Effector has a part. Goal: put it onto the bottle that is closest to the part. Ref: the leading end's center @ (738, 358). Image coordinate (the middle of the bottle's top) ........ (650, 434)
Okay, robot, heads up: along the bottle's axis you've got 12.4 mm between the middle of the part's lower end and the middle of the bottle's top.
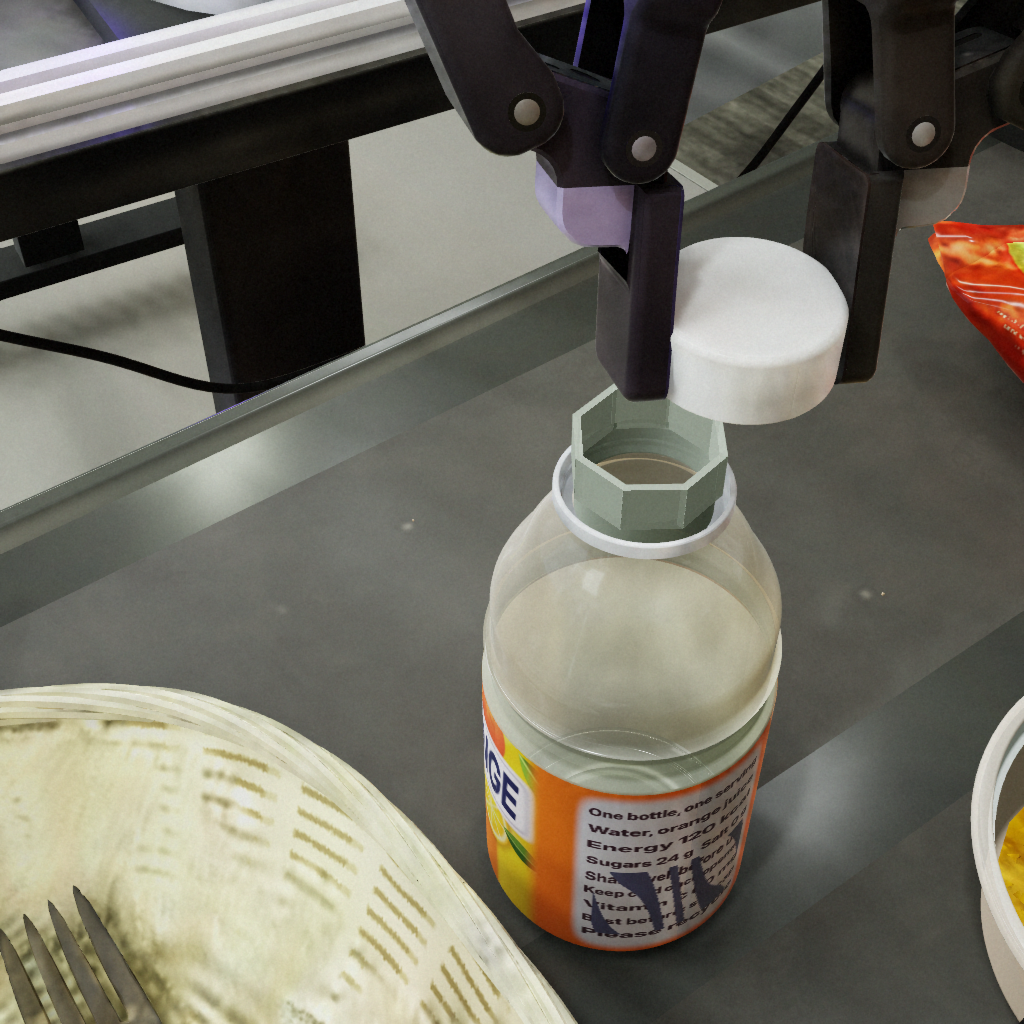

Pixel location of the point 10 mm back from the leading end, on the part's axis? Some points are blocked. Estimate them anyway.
(745, 313)
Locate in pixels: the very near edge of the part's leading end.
(730, 425)
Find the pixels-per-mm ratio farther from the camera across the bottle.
4.0
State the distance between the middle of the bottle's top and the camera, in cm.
27.2 cm
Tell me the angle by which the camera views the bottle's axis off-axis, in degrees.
46
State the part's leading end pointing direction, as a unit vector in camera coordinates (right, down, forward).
[-0.02, 0.68, 0.74]
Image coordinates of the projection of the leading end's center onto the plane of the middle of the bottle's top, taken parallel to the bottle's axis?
(729, 409)
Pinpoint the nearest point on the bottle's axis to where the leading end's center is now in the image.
(655, 382)
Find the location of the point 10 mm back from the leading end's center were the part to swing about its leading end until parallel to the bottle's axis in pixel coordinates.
(745, 313)
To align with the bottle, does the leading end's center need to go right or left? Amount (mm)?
13.5 mm left
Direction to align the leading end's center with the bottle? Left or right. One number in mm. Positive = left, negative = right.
+13.5
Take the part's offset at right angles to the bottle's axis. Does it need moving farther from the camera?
No.
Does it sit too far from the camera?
Yes.
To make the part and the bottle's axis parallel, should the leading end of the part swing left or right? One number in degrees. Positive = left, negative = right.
0
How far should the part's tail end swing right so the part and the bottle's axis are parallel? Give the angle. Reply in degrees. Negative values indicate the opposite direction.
0
